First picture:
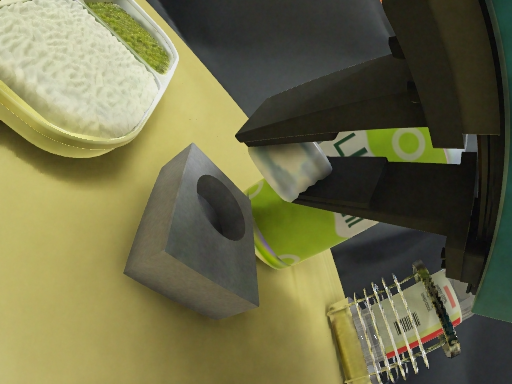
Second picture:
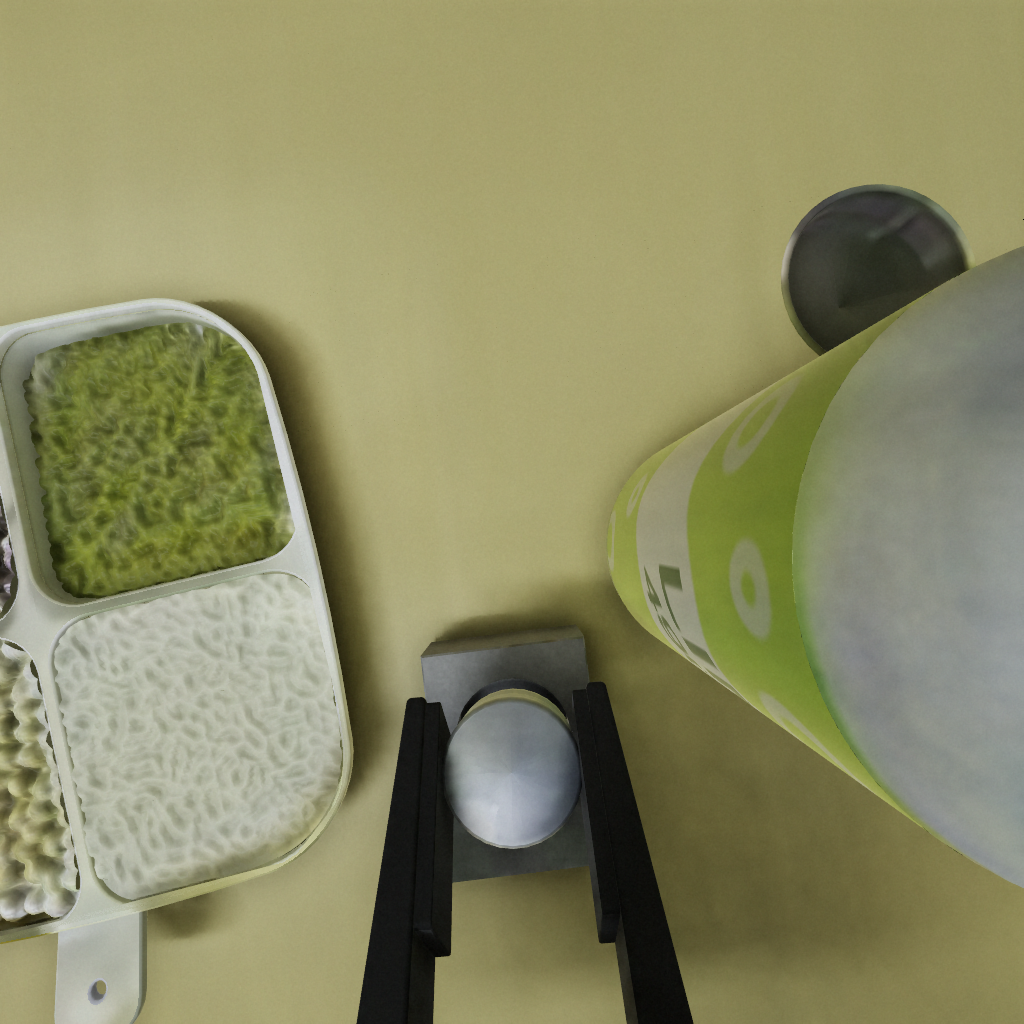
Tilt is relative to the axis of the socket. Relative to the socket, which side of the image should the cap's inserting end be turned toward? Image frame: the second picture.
Left
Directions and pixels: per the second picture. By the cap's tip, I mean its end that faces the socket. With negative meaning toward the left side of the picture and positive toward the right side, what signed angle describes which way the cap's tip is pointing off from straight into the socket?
+2°
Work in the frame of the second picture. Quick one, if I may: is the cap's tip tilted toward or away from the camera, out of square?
Away
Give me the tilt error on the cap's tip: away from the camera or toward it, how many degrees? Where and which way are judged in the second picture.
Away from the camera, 9°
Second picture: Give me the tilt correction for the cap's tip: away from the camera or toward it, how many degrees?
Toward the camera, 9°
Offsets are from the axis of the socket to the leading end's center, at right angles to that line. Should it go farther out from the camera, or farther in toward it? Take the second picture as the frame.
Farther out from the camera, 4 mm.
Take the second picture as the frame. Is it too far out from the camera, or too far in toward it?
Too far in toward the camera, 4 mm.
